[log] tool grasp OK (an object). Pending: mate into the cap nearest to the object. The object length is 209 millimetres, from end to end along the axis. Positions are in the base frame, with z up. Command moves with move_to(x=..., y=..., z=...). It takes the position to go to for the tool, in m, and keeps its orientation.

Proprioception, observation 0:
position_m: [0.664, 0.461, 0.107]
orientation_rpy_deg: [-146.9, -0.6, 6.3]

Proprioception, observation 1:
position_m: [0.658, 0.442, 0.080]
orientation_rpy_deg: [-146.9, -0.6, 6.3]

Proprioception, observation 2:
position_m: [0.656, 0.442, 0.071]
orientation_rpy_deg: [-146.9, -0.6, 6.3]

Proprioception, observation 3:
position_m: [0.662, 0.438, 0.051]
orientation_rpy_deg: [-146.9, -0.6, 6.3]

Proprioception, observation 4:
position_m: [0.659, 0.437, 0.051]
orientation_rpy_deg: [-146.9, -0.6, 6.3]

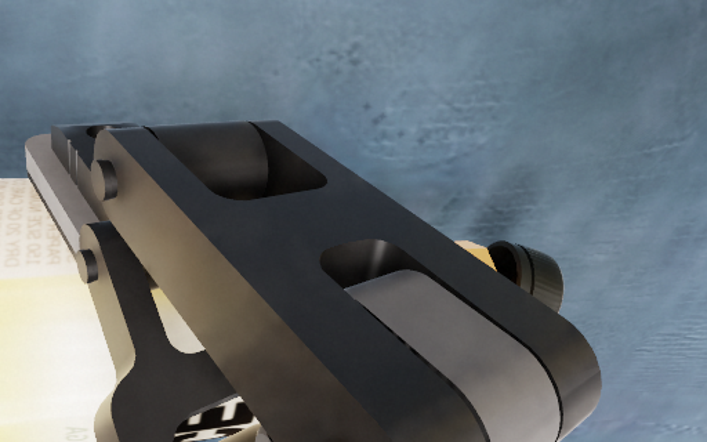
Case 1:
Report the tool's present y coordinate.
0.437

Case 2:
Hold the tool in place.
move_to(x=0.659, y=0.437, z=0.051)
